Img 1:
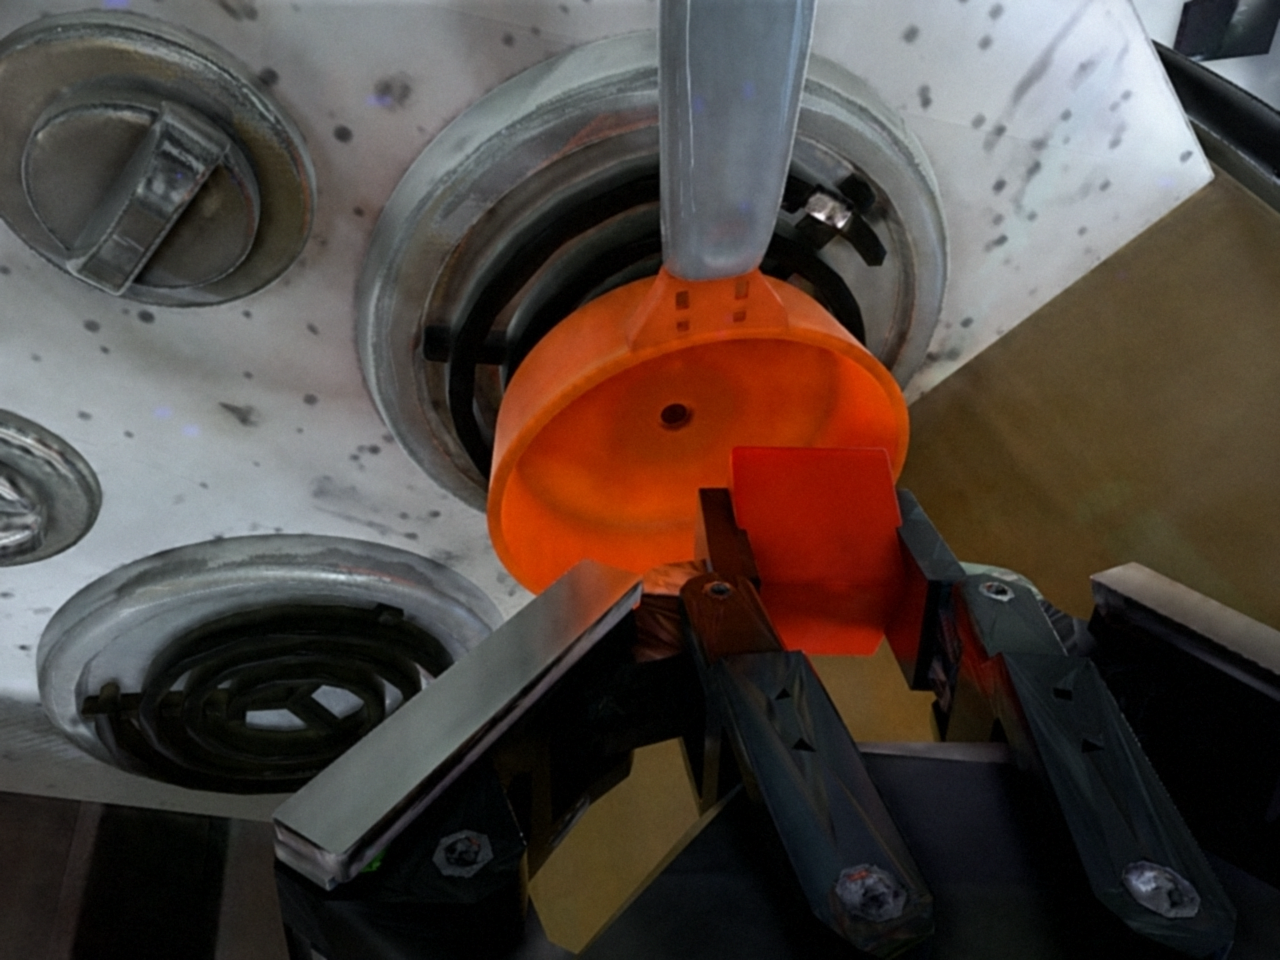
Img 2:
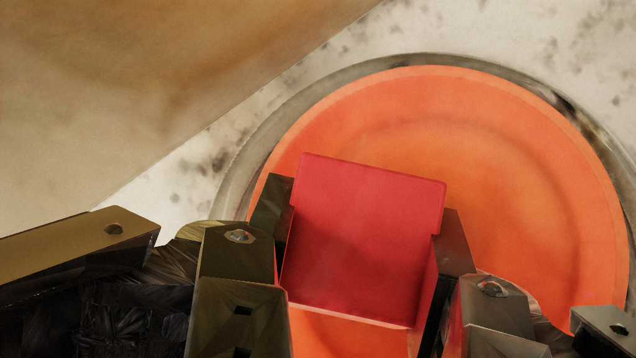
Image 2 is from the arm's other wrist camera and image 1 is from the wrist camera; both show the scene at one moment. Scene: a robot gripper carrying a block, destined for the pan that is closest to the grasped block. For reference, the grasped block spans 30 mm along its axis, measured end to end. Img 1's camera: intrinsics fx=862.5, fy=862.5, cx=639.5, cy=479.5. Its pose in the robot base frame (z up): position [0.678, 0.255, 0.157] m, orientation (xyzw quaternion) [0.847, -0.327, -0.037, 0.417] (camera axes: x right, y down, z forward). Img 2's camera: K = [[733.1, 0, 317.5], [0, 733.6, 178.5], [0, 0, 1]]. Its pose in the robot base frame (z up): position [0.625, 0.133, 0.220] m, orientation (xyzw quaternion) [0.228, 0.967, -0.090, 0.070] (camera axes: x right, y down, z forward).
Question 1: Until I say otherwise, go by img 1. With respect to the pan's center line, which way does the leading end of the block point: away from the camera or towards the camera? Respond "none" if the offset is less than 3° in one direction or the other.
none
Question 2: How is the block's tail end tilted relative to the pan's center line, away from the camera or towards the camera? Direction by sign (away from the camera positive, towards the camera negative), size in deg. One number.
1
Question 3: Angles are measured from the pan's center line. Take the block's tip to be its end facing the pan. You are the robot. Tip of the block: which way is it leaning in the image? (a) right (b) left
a
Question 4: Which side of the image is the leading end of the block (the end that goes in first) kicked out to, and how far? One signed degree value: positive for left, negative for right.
-14°
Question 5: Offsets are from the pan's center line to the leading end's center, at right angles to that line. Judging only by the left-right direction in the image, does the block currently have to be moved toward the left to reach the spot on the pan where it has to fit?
Yes
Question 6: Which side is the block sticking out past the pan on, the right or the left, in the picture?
right
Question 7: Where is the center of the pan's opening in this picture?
(704, 496)
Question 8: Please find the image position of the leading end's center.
(796, 489)
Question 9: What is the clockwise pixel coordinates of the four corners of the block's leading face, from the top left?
(731, 443), (888, 446), (854, 529), (717, 527)
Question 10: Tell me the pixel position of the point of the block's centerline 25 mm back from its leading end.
(810, 599)
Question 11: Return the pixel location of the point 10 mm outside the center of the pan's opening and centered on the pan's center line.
(717, 533)
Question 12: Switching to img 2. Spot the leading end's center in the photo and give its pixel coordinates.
(346, 253)
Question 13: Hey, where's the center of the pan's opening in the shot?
(426, 249)
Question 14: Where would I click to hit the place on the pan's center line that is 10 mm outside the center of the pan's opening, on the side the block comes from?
(425, 247)
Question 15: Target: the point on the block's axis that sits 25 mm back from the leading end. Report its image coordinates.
(358, 241)
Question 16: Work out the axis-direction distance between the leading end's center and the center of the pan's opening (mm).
5.8 mm
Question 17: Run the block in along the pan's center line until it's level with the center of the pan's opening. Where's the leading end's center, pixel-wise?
(350, 254)
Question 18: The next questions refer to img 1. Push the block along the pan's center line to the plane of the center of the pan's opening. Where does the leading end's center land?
(787, 468)
